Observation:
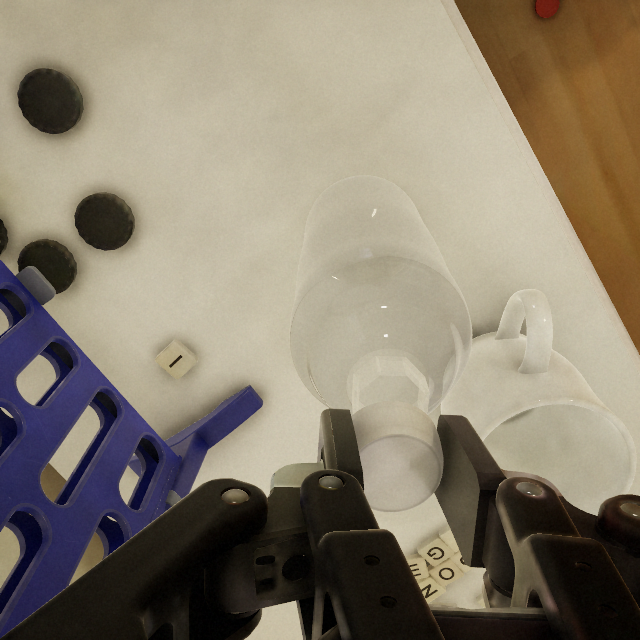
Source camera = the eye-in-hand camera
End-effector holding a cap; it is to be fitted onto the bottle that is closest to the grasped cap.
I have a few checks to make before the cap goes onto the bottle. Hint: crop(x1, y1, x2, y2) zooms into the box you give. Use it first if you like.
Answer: crop(270, 320, 490, 540)
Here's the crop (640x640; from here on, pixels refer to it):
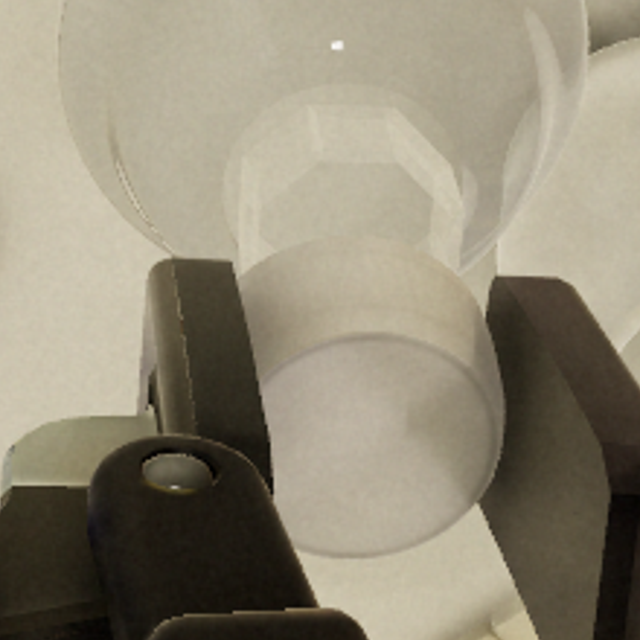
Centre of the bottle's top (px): (352, 245)
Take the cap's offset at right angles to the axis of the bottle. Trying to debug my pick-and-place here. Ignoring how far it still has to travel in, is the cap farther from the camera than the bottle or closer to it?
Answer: Farther
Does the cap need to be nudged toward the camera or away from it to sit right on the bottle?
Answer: Toward it
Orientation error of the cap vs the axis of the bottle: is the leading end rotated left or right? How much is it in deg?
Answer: 3 degrees left
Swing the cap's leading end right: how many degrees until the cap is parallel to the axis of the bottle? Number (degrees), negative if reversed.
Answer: +3
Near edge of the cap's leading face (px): (320, 237)
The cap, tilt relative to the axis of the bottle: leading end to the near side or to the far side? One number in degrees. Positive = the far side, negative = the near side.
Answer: -1
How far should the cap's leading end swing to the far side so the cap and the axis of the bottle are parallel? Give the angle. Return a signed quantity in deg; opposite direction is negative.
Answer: +1
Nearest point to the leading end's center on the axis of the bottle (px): (361, 296)
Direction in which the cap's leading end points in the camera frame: [-0.04, -0.39, 0.92]
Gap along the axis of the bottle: 9.3 mm
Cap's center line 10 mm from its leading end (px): (357, 428)
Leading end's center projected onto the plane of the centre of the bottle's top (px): (333, 310)
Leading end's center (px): (342, 364)
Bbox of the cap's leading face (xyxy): [194, 235, 489, 484]
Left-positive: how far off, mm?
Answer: 2.9 mm
